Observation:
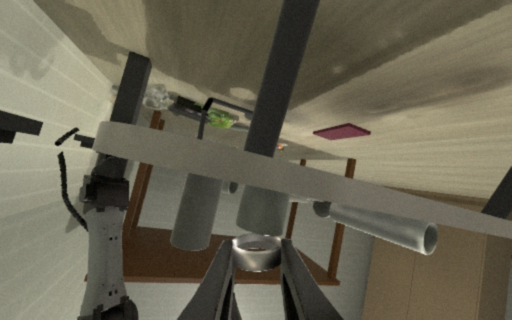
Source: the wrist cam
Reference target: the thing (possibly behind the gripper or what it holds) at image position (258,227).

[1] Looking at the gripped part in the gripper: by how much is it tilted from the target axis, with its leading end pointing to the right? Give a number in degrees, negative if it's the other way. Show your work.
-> Leading end at (256, 241)
10 mm back along its center line: (256, 261)
If it were straight, that would be at (252, 262)
The difference has a component of 4.4 px to the right
At about 2.02 px/mm, that's 4.4 / 2.02 = 2.2 mm
Its tail end leans asin(2.2 / 10) = 13° that way, so its leading end points to the left
Answer: -13
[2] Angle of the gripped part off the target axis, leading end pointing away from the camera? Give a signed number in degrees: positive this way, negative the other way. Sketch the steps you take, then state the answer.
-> Leading end at (256, 241)
10 mm back along its center line: (256, 261)
If it were straight, that would be at (252, 262)
The difference has a component of 0.6 px further from the camera
At about 0.85 px/mm, that's 0.6 / 0.85 = 0.7 mm
Its tail end leans asin(0.7 / 10) = 4° that way, so its leading end points nearer to the camera
Answer: -4
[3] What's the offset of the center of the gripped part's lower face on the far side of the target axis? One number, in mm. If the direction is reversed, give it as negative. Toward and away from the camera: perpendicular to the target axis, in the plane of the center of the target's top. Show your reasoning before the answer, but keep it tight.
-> Leading end at (256, 241), target at (258, 227)
Gap along the axis ≈ 5.1 mm
Pushed straight on, it lands at (258, 231)
Its miss has a component of 3.6 px nearer to the camera
Scale that way ≈ 0.49 px/mm
Offset = 3.6 / 0.49 = 7.3 mm
Answer: -7.3
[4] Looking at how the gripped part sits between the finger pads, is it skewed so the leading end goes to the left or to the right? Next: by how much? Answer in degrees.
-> 0 degrees
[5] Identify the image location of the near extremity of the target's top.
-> (257, 234)
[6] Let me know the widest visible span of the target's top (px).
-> 49 px
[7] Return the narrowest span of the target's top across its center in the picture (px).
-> 12 px
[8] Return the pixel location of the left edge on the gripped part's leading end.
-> (230, 241)
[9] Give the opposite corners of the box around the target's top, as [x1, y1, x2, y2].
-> [235, 220, 282, 236]
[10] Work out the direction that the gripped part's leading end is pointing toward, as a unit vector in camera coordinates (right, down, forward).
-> [-0.01, -1.00, 0.03]
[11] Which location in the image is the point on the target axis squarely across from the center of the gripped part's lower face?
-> (256, 237)
